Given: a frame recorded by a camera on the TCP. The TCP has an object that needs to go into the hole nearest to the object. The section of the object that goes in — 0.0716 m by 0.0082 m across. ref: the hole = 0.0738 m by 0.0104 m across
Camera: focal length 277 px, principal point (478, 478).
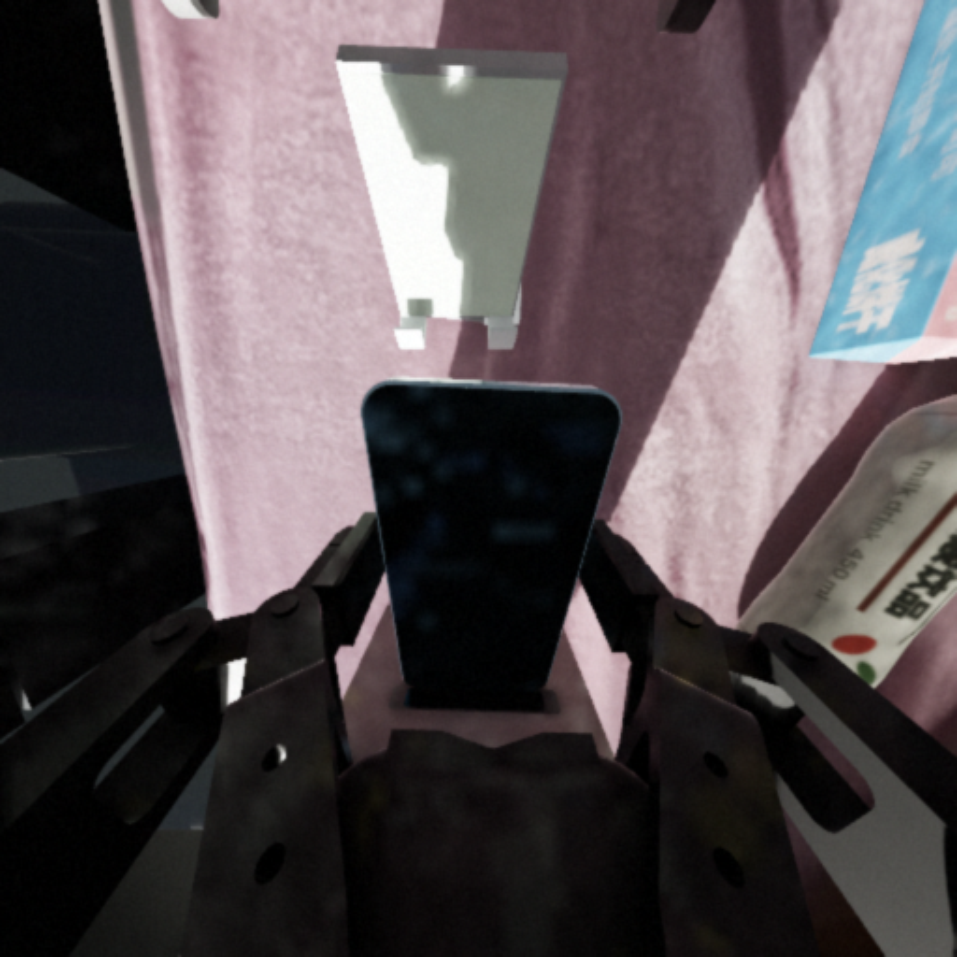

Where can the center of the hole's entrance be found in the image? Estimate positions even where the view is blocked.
(474, 699)
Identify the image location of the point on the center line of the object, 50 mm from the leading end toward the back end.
(478, 618)
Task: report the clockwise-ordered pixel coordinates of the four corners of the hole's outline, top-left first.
(407, 687), (541, 691), (546, 711), (402, 707)
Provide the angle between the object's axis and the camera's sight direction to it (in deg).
26.1 deg
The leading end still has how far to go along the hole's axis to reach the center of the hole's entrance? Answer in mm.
13.9 mm
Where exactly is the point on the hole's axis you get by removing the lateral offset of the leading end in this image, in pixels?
(475, 678)
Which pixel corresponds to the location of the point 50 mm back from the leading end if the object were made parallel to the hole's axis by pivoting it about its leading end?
(479, 597)
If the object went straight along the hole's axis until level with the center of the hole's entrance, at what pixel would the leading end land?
(474, 703)
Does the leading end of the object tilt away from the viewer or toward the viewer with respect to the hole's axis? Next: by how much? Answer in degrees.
away, 13.8 deg
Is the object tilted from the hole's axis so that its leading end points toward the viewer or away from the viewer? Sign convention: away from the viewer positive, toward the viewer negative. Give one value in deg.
13.8
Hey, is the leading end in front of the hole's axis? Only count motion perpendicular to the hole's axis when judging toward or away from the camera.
yes
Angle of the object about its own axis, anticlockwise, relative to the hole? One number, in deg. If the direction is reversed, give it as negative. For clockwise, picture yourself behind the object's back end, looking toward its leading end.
0.2
